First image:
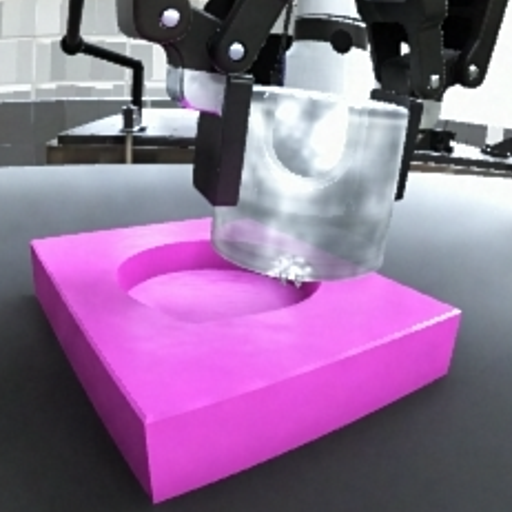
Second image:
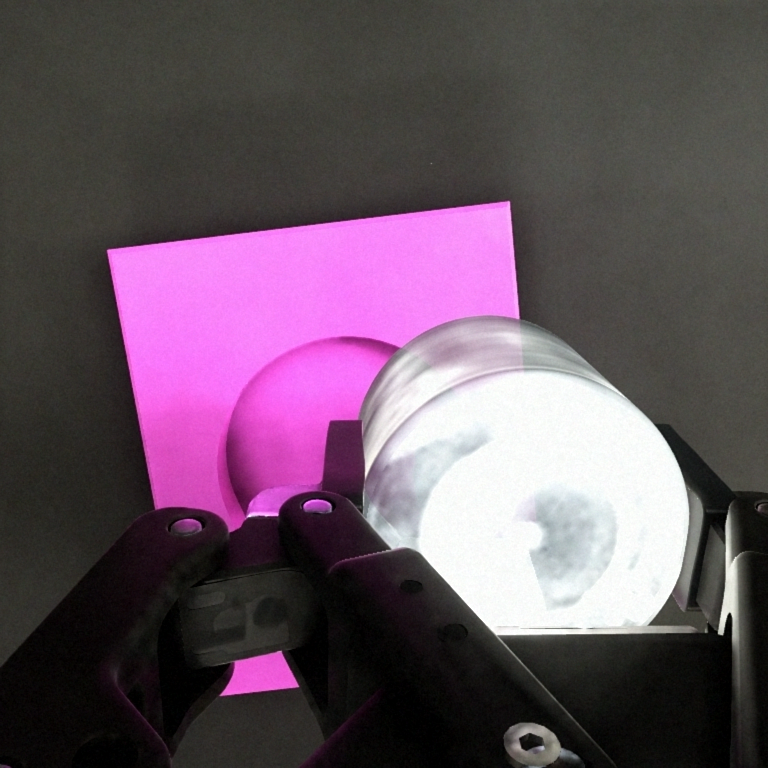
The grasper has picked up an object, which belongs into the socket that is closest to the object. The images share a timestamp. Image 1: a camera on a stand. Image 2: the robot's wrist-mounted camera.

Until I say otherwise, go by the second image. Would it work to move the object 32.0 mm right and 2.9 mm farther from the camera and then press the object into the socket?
No. That move goes the wrong way. Tilt the object's rear end 4 degrees closer to the camera, pivoting on its leading end. Move the object 32.0 mm left and 2.9 mm farther from the camera. Then push it straight in.

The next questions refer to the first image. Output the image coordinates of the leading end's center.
(296, 246)

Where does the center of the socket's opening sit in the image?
(216, 273)

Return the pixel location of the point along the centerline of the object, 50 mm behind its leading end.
(315, 95)

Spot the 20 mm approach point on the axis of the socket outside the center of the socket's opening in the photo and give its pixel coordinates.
(218, 207)

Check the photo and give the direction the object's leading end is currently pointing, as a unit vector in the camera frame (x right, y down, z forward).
[-0.12, 0.93, 0.35]

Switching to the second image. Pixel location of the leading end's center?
(475, 448)

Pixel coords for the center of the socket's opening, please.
(340, 473)

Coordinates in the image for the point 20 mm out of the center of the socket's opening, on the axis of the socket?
(336, 502)

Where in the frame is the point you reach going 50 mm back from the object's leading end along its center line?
(515, 547)

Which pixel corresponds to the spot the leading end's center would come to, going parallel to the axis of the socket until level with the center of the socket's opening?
(473, 445)

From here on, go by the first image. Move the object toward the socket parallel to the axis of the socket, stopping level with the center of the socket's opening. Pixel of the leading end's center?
(295, 255)
